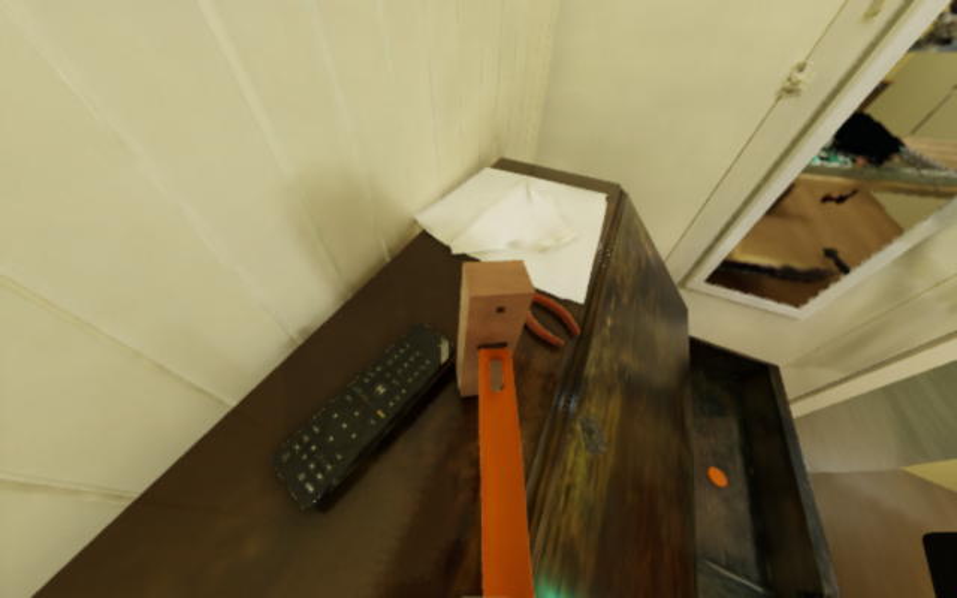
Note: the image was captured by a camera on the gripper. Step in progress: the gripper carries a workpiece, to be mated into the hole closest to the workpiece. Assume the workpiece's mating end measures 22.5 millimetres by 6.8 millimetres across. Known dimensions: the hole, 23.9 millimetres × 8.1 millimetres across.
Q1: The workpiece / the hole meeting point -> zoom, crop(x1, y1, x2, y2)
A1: crop(400, 300, 590, 490)
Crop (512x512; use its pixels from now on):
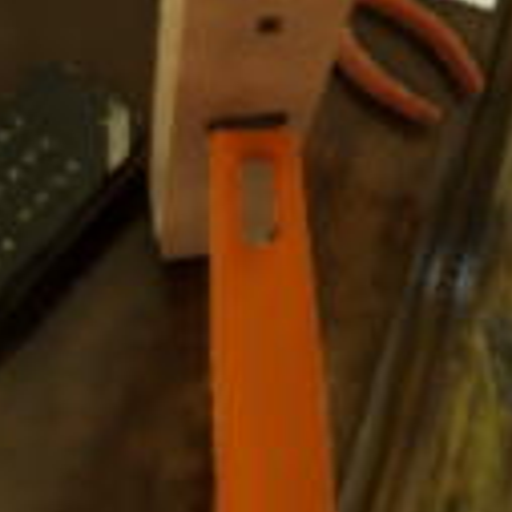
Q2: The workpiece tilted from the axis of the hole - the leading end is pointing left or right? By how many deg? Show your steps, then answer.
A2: Leading end at (252, 133)
50 mm back along its center line: (266, 331)
If it were straight, that would be at (300, 336)
The difference has a component of 31.3 px left
At about 4.77 px/mm, that's 31.3 / 4.77 = 6.6 mm
Its back end leans asin(6.6 / 50) = 8° that way, so its leading end points right
Answer: Right, 8°
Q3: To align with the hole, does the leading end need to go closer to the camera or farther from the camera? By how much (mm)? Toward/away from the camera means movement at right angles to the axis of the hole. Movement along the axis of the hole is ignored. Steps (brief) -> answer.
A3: Leading end at (252, 133), hole at (246, 123)
Gap along the axis ≈ 8.6 mm
Pushed straight in, it lands at (246, 105)
Its miss has a component of 17.8 px closer to the camera
Scale that way ≈ 1.95 px/mm
Offset = 17.8 / 1.95 = 9.1 mm
Answer: Farther, 9.1 mm
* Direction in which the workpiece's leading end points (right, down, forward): [-0.01, -0.69, 0.73]
